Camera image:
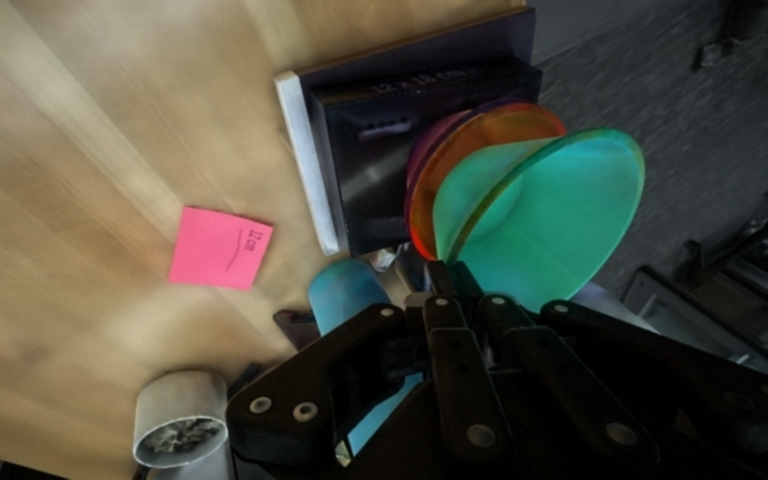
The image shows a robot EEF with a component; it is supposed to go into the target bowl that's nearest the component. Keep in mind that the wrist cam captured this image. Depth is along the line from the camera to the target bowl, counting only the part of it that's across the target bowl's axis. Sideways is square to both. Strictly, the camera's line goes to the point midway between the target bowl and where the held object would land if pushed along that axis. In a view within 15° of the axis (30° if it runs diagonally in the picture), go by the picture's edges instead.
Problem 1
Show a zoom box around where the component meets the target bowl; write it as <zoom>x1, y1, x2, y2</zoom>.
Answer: <zoom>240, 0, 600, 360</zoom>
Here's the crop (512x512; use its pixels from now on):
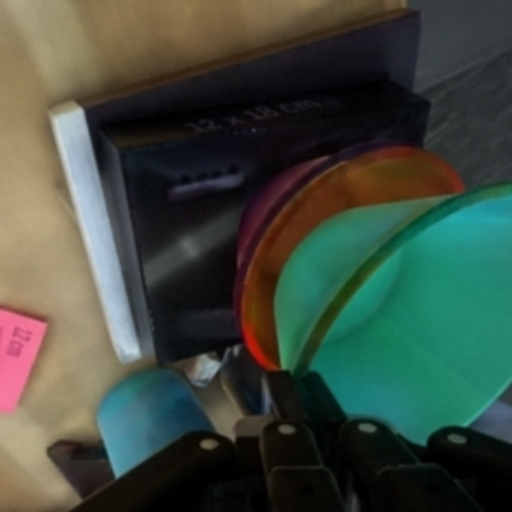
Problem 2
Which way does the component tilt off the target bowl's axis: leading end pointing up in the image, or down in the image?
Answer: Down
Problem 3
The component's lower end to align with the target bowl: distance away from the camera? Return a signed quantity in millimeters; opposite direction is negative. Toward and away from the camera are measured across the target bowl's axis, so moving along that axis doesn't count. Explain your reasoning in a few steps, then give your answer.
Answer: Leading end at (337, 278), target bowl at (360, 280)
Gap along the axis ≈ 12.6 mm
Pushed straight in, it lands at (321, 264)
Its miss has a component of 39.2 px closer to the camera
Scale that way ≈ 1.5 px/mm
Offset = 39.2 / 1.5 = 26.1 mm
So: 26.1
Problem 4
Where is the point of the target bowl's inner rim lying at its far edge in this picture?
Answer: (411, 325)
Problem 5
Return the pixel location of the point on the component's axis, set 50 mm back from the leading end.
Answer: (423, 345)
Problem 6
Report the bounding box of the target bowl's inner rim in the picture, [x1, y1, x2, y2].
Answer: [252, 158, 460, 374]
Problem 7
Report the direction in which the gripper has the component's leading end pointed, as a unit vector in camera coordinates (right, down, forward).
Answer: [-0.42, -0.55, 0.72]
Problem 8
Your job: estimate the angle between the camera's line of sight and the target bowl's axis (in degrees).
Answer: 50°
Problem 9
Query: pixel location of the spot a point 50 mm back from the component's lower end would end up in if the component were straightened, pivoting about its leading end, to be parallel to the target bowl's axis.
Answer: (418, 349)
